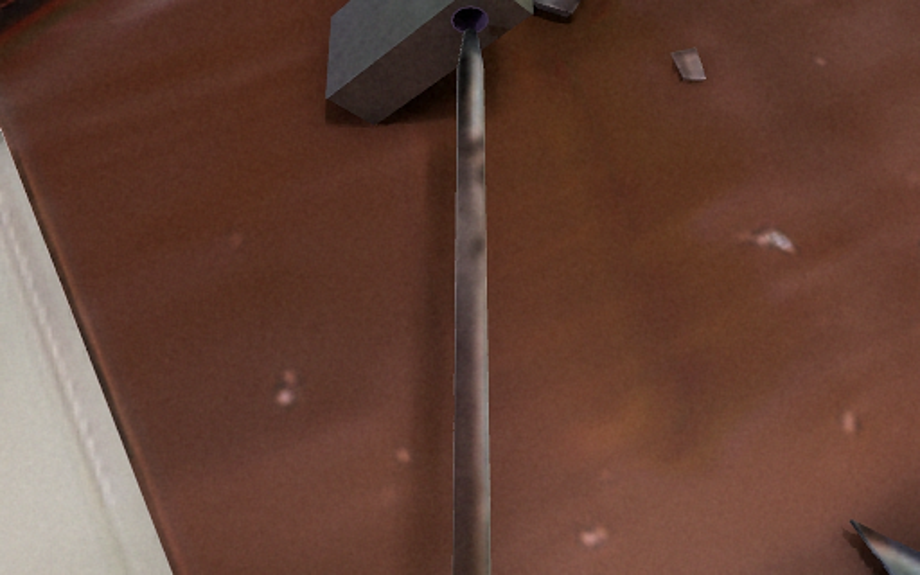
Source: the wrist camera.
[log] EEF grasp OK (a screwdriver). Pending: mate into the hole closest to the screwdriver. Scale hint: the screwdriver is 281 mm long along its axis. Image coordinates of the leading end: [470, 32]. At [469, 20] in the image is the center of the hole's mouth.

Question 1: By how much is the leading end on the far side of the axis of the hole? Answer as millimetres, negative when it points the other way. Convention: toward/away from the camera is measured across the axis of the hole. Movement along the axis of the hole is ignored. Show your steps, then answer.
Leading end at [470, 32], hole at [469, 20]
Gap along the axis ≈ 3.7 mm
Pushed straight in, it lands at [470, 21]
Its miss has a component of 1.1 px further from the camera
Scale that way ≈ 3.08 px/mm
Offset = 1.1 / 3.08 = 0.4 mm
Answer: +0.4
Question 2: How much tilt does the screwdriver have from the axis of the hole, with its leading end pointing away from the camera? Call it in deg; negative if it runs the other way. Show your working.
If it were straight, the screwdriver would be seen about 46° from end-on
It's seen about 41° from end-on
Its back end leans 46 - 41 = 5° nearer to the camera, so its leading end points further from the camera
Answer: +5
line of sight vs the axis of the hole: 45°
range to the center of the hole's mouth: 22.6 cm
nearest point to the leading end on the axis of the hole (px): [470, 31]
